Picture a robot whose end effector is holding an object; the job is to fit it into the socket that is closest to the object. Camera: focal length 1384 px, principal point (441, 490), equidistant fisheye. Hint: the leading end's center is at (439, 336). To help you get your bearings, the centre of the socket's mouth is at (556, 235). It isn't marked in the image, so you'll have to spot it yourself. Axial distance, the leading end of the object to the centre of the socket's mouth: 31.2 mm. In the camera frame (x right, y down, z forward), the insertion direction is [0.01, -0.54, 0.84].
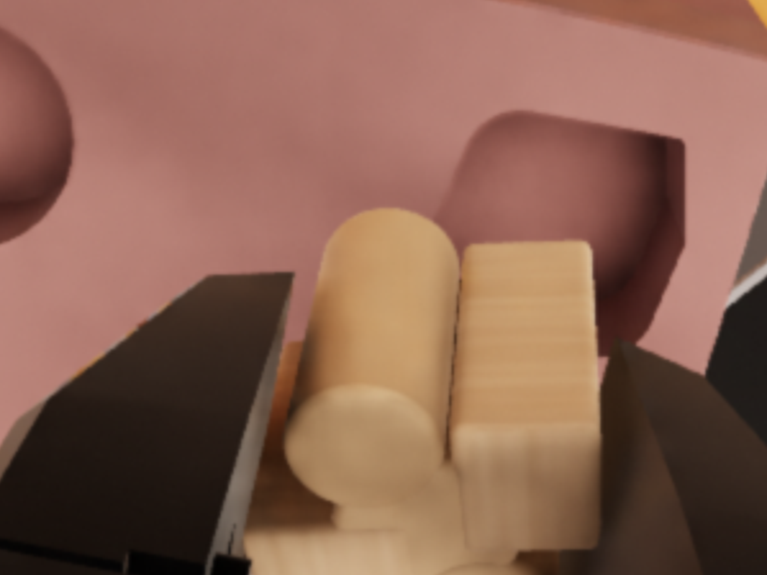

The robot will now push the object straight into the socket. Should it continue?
Not yet. Tilt the object's rear end 4 degrees to the right and 10 degrees nearer to the camera, pivoting on its leading end. Shift the object 13 mm to the right and 4 mm further from the camera. Then slide it straight in.
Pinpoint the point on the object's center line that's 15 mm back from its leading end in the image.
(429, 441)
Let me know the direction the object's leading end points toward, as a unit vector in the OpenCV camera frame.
[0.06, -0.67, 0.74]
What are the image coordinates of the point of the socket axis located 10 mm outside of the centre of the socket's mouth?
(563, 270)
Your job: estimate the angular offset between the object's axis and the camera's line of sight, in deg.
36 degrees
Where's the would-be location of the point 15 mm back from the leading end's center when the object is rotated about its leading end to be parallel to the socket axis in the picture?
(438, 416)
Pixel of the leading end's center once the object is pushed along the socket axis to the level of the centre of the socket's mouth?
(441, 215)
